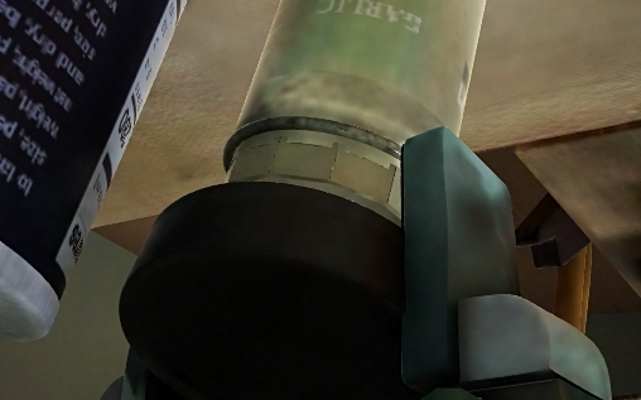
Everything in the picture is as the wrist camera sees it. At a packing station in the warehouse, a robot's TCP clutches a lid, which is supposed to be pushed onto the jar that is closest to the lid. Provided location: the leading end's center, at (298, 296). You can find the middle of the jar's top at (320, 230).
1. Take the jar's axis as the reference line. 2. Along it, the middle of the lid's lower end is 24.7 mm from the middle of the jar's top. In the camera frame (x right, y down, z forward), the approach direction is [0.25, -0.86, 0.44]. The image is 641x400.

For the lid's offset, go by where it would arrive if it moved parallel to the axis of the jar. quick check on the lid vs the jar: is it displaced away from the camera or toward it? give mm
toward the camera, 29 mm
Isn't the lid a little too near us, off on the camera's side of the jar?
Yes
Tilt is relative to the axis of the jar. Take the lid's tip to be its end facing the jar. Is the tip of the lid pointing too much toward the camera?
No
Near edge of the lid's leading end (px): (328, 191)
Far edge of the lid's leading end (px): (275, 373)
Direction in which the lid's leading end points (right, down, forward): [0.23, -0.71, 0.67]
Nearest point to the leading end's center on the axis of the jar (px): (288, 344)
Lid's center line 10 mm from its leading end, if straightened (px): (280, 357)
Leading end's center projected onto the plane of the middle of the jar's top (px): (336, 163)
